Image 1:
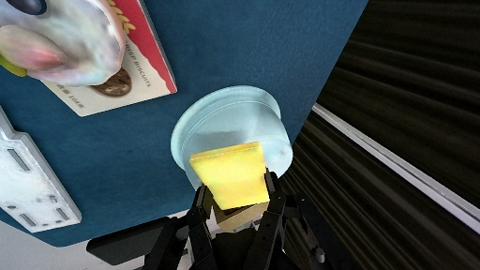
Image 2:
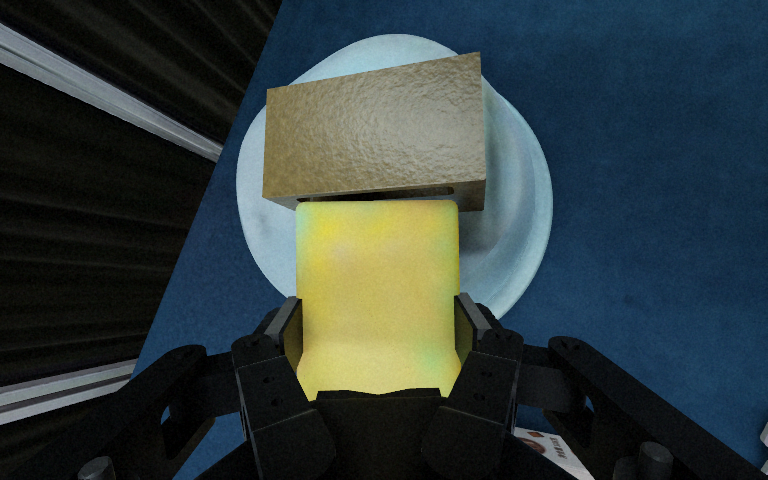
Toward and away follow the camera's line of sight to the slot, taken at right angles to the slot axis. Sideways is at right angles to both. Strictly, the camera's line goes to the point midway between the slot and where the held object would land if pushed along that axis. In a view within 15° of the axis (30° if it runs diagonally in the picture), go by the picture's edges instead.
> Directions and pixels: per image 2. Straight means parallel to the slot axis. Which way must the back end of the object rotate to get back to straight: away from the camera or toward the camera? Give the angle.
Toward the camera, 8°

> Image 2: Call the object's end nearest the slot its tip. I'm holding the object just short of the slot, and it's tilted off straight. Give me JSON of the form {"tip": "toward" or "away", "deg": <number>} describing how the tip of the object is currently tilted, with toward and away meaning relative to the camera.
{"tip": "toward", "deg": 8}

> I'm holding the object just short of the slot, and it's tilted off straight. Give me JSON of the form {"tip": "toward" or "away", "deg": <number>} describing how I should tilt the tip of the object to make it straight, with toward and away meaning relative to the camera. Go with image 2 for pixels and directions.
{"tip": "away", "deg": 8}

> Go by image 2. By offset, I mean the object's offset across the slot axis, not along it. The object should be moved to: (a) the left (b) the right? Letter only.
a

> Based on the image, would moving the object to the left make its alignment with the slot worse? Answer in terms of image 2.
No

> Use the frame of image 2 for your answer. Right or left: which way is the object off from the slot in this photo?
It's off to the right.

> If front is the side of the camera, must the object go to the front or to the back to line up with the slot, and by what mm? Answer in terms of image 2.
To the back, 3.4 mm.

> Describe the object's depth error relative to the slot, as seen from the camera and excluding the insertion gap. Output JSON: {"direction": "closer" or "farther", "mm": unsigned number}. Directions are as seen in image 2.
{"direction": "closer", "mm": 3.4}

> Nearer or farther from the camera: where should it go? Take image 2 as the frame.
farther
